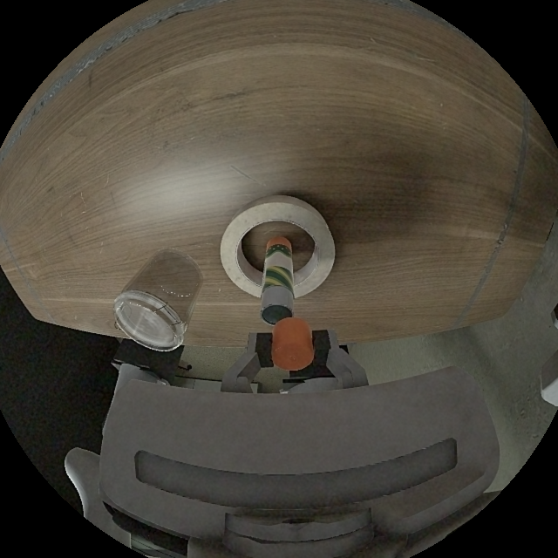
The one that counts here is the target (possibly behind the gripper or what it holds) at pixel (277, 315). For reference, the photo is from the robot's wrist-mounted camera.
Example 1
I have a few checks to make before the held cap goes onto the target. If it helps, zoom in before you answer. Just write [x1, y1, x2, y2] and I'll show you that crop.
[260, 280, 360, 380]
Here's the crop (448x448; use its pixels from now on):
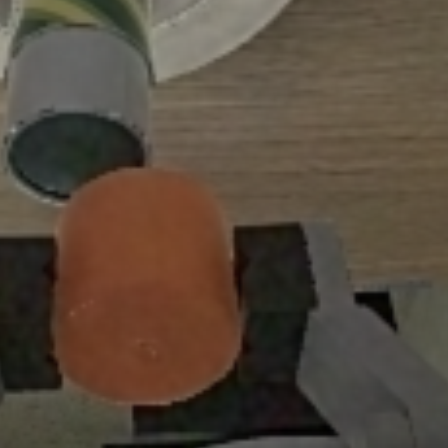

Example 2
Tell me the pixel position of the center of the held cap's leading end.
x=141, y=234

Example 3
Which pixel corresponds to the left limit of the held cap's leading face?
x=55, y=234

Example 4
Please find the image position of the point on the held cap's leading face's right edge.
x=226, y=232

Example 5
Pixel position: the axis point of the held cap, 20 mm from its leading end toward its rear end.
x=145, y=327

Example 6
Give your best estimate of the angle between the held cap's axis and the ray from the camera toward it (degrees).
41.4 deg

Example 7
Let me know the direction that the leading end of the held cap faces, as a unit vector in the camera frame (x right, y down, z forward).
[0.02, -0.45, 0.89]

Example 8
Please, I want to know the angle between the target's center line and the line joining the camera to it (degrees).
48.4 deg

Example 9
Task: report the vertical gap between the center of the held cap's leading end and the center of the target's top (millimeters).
11 mm

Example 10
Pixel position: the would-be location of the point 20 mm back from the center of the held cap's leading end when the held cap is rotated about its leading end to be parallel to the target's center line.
x=144, y=344

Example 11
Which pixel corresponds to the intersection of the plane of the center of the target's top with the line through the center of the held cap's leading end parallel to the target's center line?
x=139, y=179

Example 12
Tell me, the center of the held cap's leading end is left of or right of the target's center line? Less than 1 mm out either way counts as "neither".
Right

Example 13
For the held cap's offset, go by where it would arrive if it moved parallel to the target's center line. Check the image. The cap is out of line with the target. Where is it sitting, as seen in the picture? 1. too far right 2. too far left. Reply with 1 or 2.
1

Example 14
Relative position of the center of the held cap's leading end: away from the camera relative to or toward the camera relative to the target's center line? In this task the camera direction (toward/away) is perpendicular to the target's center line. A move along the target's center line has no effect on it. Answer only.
Away

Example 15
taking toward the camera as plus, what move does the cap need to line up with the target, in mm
+5 mm

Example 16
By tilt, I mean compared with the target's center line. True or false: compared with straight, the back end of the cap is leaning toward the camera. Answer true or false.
true

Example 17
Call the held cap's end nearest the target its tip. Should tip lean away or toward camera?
toward
